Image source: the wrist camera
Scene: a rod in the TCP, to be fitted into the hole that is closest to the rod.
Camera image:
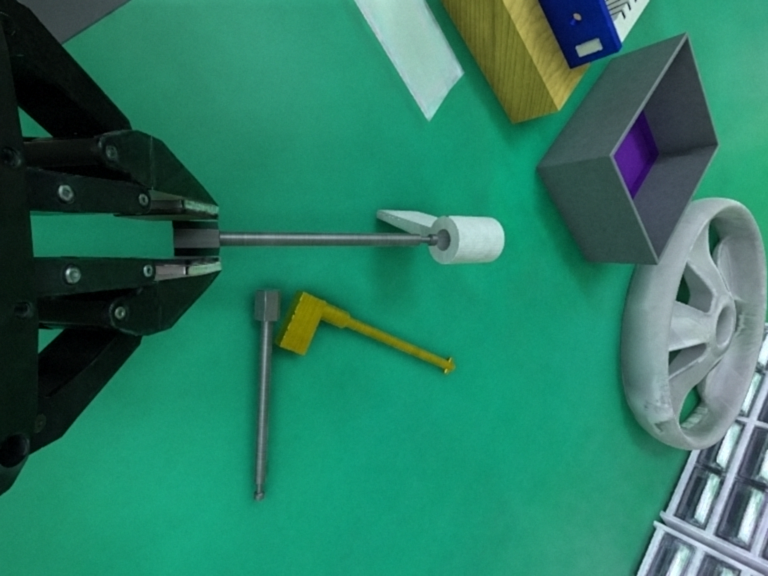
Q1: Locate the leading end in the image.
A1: [435, 240]
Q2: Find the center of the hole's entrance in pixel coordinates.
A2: [443, 240]
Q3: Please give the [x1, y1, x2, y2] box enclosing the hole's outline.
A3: [435, 228, 450, 251]
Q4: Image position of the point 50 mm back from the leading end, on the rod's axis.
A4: [341, 239]
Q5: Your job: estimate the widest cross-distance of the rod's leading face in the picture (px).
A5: 12 px
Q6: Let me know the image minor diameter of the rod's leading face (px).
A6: 7 px
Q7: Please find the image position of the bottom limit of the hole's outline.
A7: [442, 251]
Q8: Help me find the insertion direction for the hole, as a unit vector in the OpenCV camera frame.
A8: [0.83, -0.06, 0.55]
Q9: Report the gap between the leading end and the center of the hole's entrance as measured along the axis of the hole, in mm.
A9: 6.3 mm
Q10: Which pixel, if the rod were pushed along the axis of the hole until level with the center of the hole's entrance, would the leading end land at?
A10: [445, 240]
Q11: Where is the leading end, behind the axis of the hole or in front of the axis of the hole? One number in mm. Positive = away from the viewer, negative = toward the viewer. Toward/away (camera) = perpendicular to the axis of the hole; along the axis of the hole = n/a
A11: -1.7
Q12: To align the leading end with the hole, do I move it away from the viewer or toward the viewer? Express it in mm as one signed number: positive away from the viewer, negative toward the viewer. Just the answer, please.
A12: 1.7
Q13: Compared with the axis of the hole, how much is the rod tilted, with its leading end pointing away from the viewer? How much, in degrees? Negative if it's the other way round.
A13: -7
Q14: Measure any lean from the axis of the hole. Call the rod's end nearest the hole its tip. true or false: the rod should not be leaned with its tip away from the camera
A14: false
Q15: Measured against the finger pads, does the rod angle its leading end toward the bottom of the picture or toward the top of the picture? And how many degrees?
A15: 0°
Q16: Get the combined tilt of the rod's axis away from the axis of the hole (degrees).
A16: 7°
